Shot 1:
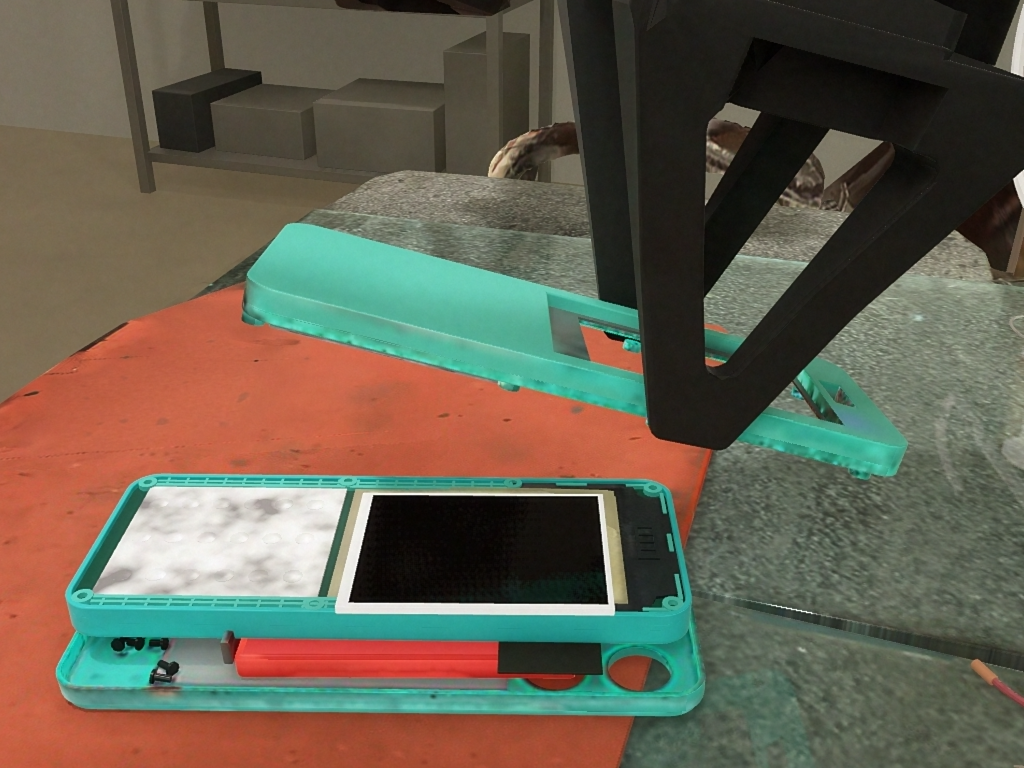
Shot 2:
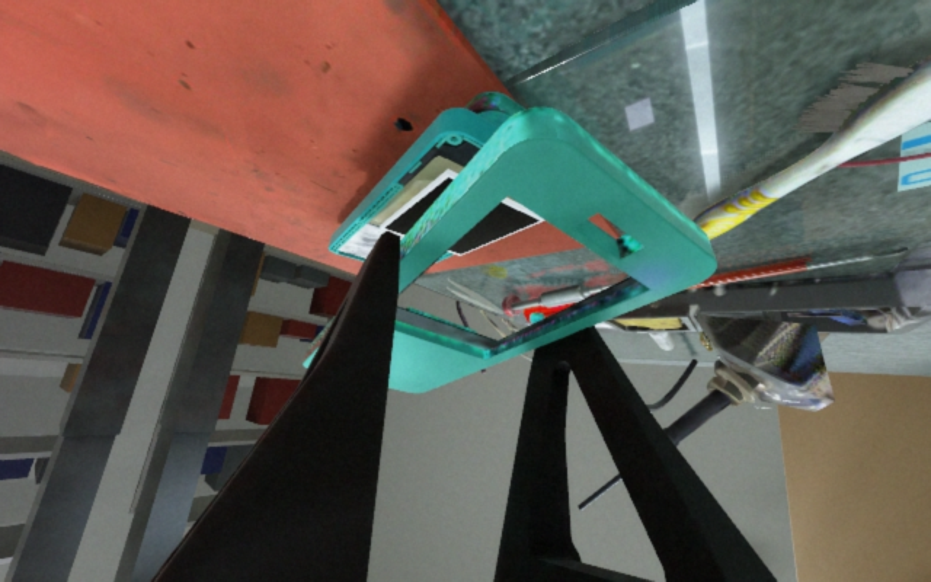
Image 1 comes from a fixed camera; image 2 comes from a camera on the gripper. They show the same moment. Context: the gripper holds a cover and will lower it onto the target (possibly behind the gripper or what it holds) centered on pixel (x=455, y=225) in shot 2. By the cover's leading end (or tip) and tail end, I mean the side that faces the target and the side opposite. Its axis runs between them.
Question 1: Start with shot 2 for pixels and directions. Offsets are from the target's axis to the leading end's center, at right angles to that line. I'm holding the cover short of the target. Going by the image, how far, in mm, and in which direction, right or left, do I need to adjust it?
1.5 mm, right

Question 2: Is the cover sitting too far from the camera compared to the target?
No

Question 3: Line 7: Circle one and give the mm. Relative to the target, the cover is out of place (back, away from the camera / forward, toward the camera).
Forward, toward the camera, 19.3 mm

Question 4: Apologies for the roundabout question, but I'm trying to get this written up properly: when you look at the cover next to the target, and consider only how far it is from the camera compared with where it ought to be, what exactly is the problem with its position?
It's too close to the camera

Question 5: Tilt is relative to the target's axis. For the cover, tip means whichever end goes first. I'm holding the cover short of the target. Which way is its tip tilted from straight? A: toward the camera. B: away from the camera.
B
